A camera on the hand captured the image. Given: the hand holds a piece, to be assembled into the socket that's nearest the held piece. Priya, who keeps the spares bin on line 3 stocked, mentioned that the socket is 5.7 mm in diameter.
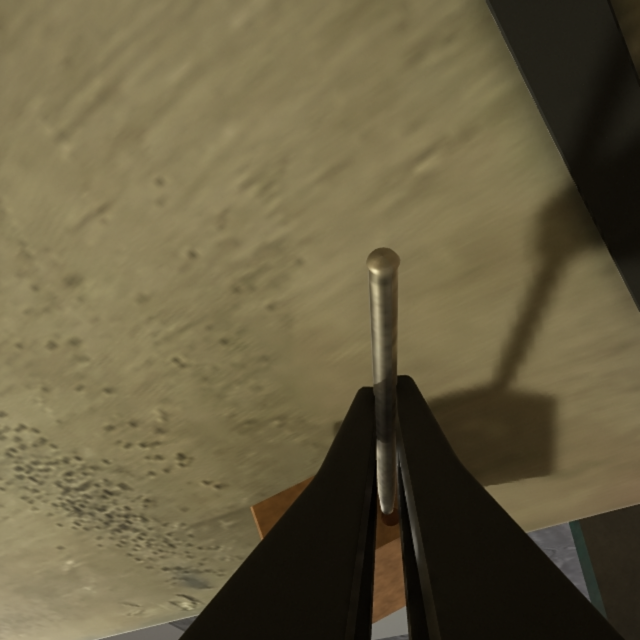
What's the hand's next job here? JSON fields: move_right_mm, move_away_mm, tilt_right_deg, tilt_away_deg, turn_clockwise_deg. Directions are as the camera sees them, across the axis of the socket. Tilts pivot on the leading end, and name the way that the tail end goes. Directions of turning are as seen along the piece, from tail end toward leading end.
{"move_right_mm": 0.4, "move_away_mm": -0.2, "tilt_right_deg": -6, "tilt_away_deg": 11, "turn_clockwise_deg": 0}
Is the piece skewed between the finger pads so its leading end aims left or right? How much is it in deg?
0°
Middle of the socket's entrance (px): [391, 516]
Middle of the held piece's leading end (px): [387, 508]
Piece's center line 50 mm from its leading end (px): [385, 413]
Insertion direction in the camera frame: [0.24, 0.75, 0.62]
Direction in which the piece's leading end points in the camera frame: [0.10, 0.65, 0.75]
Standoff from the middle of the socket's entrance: 4 mm
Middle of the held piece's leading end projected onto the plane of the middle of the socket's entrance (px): [389, 516]
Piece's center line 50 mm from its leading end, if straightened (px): [350, 386]
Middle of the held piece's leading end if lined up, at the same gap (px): [388, 509]
